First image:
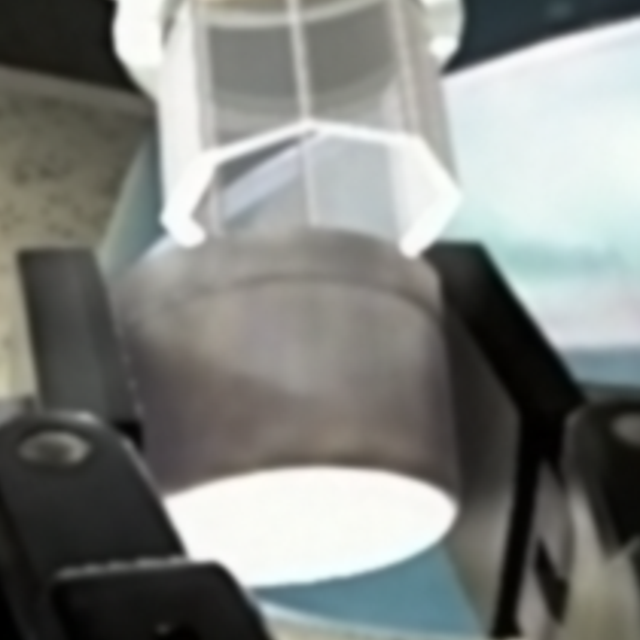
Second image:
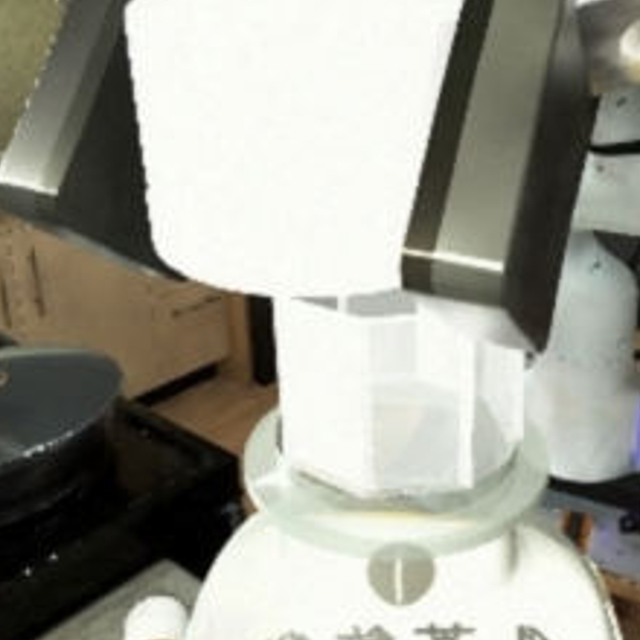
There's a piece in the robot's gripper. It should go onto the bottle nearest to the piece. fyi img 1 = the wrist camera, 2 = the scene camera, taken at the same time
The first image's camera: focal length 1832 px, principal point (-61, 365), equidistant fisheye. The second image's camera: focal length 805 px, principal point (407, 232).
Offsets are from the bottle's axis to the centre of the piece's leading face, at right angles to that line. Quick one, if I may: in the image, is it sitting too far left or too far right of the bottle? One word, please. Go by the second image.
left
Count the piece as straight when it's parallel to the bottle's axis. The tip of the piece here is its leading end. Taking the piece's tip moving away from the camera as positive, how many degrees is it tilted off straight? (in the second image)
7°
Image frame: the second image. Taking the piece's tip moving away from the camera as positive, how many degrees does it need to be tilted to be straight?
-7°
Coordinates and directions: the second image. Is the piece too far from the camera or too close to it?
Too close to the camera, by 4 mm.
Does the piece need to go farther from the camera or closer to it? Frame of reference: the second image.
Farther from the camera, by 4 mm.
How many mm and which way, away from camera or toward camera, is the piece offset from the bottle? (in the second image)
4 mm toward the camera.
